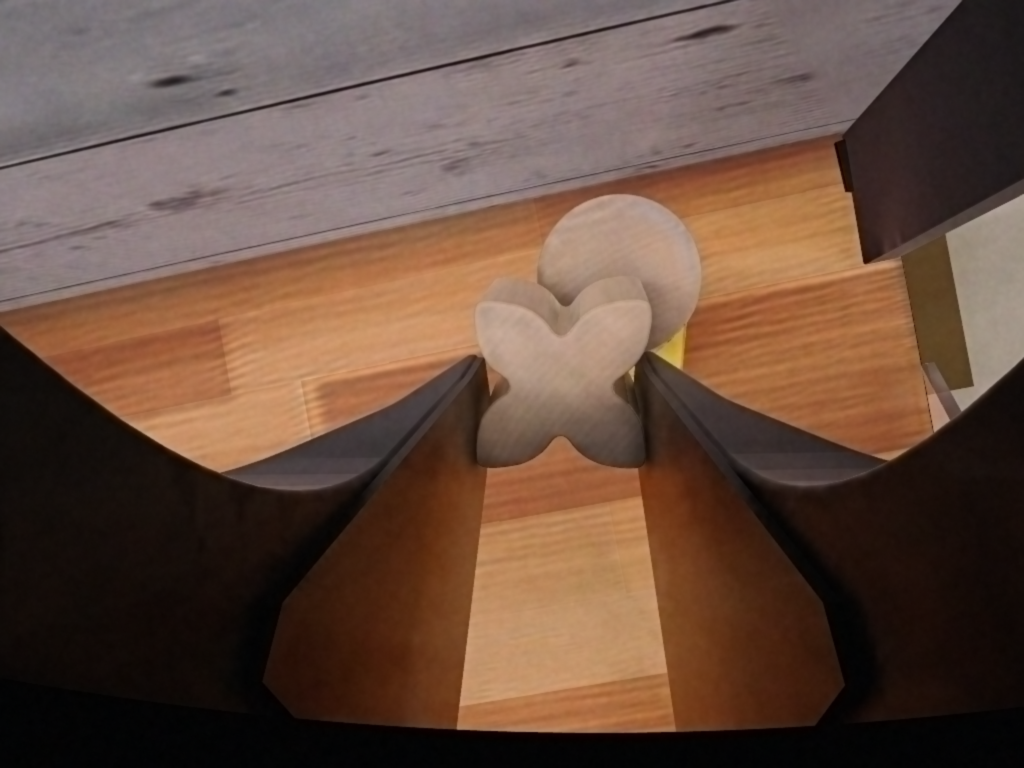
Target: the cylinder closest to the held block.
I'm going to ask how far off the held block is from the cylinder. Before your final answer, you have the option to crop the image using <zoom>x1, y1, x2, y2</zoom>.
<zoom>370, 110, 880, 620</zoom>
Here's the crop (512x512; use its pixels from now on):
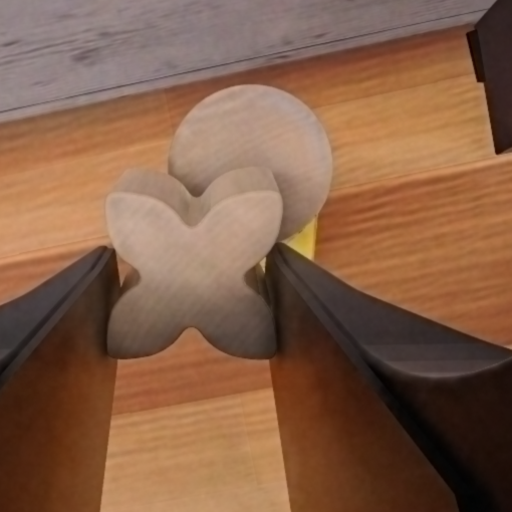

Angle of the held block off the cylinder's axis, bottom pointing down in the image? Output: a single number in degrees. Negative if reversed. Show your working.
Bottom at (196, 240)
20 mm back along its center line: (192, 270)
If it were straight, that would be at (190, 230)
The difference has a component of 39.6 px down in the image
At about 7.04 px/mm, that's 39.6 / 7.04 = 5.6 mm
Its tail end leans asin(5.6 / 20) = 16° that way, so its bottom points up in the image
=> -16

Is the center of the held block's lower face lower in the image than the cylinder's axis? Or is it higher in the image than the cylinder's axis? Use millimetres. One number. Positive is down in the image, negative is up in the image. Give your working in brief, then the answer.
Bottom at (196, 240), cylinder at (249, 165)
Gap along the axis ≈ 5.3 mm
Pushed straight on, it lands at (197, 242)
Its miss has a component of 75.7 px down in the image
Scale that way ≈ 5.86 px/mm
Offset = 75.7 / 5.86 = 12.9 mm
=> 12.9

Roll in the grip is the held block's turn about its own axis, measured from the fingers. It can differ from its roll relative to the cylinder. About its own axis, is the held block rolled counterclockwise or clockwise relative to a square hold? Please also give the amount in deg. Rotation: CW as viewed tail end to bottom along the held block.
1° clockwise
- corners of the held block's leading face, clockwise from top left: (119, 167), (272, 165), (270, 310), (123, 310)
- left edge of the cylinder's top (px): (166, 167)
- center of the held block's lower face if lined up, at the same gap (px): (250, 160)
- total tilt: 16°
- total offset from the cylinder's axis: 15.7 mm
